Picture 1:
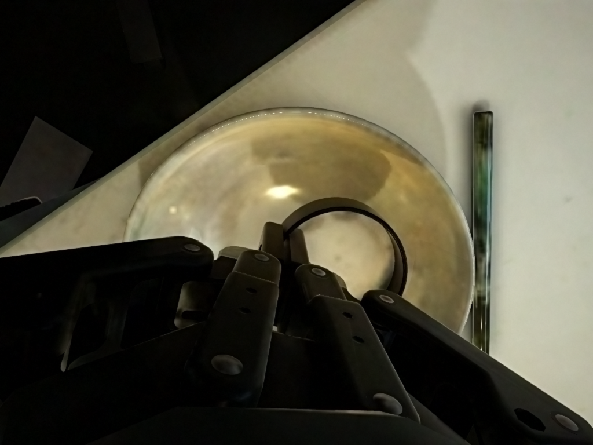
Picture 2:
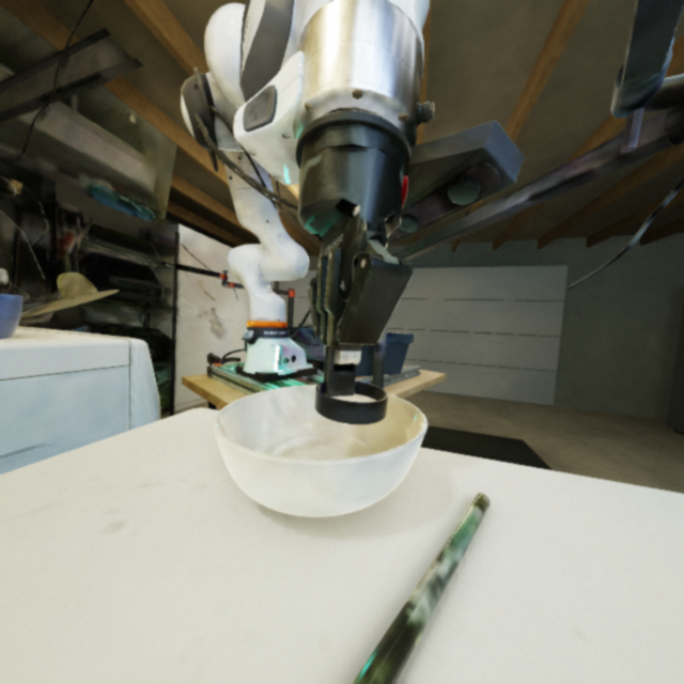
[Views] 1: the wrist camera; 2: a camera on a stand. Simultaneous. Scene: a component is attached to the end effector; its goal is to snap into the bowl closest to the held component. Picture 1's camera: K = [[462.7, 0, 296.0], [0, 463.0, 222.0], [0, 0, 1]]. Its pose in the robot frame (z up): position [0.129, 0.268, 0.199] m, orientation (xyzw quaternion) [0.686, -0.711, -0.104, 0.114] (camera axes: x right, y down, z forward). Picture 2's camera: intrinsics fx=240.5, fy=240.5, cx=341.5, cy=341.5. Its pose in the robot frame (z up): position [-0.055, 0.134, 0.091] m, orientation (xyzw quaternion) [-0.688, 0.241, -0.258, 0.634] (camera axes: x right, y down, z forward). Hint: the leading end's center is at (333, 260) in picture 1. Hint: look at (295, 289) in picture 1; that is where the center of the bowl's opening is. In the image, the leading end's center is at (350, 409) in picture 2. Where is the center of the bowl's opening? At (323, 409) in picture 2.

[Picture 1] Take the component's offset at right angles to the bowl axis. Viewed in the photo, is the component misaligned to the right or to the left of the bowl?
Right
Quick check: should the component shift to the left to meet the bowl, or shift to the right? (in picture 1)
It should shift to the left.
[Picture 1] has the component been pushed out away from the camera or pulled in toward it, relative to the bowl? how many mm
pulled in toward the camera, 10.9 mm
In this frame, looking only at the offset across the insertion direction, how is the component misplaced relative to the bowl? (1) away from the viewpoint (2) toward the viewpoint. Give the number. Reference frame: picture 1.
2
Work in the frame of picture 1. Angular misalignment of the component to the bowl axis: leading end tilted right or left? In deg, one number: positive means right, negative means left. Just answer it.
-4
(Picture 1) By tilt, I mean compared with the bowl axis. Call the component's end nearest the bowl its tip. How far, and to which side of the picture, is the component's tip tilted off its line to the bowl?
4° to the left
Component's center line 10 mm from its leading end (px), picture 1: (337, 270)
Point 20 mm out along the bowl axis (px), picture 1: (295, 313)
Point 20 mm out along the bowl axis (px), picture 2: (324, 381)
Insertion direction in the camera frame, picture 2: [-0.05, 1.00, 0.06]
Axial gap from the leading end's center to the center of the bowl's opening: 2.0 mm
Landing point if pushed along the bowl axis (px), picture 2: (350, 412)
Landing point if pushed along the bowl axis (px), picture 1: (332, 258)
